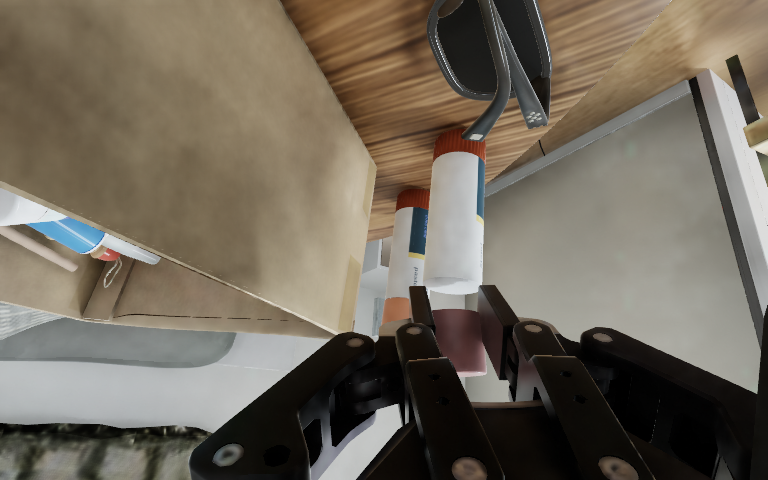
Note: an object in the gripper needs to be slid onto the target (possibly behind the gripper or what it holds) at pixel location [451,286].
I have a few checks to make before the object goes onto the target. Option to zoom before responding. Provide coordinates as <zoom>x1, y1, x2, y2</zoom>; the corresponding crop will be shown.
<zoom>380, 210, 540, 370</zoom>
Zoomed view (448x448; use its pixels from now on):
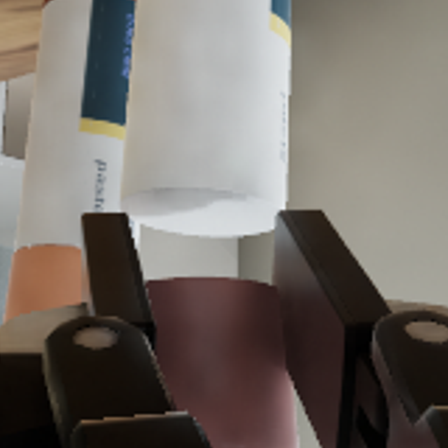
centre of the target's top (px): (200, 213)
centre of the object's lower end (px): (195, 296)
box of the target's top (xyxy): [119, 187, 284, 237]
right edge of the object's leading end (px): (286, 295)
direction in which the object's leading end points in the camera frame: [0.02, -0.92, 0.39]
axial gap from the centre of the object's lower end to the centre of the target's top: 14.3 mm
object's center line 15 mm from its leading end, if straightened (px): (190, 394)
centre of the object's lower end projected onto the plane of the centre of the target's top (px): (200, 209)

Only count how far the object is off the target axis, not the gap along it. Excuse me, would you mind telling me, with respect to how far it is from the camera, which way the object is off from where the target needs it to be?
Too near the camera

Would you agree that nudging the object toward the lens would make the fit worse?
Yes

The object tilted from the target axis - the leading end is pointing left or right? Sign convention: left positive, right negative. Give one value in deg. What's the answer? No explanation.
6

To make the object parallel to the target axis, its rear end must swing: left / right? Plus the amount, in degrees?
left, 6 degrees
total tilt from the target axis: 6 degrees
